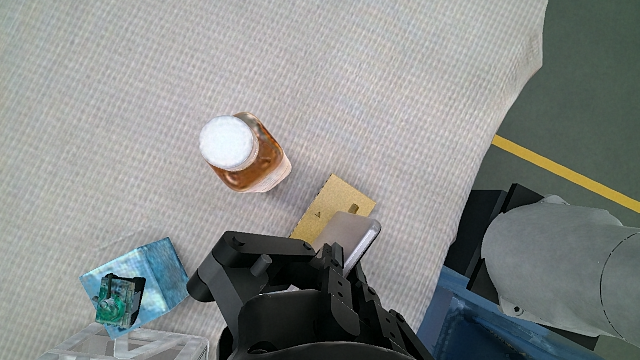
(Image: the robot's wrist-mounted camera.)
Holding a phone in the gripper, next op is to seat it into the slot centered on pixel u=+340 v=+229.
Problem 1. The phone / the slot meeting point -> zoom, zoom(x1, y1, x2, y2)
zoom(220, 170, 380, 330)
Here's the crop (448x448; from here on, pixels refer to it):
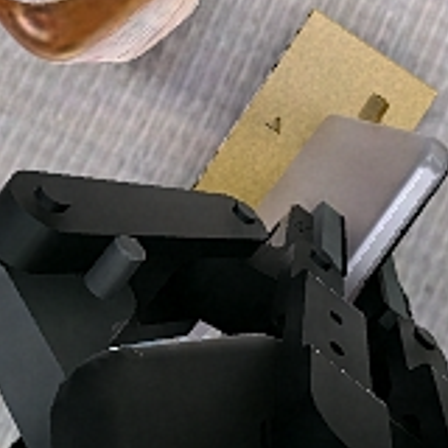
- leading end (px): (283, 185)
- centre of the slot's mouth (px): (337, 166)
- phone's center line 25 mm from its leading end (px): (289, 193)
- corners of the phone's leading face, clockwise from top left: (324, 118), (337, 128), (242, 255), (229, 244)
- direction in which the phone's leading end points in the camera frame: [-0.08, 0.08, 0.99]

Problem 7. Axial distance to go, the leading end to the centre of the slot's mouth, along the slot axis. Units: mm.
Can't tell exactly from nearly end-on: about 2 to 38 mm. A side view would settle it.
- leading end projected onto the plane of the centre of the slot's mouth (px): (280, 175)
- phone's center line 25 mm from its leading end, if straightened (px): (287, 196)

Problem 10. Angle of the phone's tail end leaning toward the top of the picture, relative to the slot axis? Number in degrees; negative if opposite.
3

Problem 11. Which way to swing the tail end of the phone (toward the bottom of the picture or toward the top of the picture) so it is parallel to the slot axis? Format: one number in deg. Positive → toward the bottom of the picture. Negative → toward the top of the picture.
3

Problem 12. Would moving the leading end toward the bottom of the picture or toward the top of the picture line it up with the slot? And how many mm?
4.3 mm up

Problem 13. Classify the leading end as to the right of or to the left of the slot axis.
left

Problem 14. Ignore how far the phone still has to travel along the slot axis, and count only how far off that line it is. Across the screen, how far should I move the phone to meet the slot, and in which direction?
27.3 mm to the right

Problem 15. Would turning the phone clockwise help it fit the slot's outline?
No.

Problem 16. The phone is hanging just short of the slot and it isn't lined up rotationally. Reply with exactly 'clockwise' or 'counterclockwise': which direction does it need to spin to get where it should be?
counterclockwise
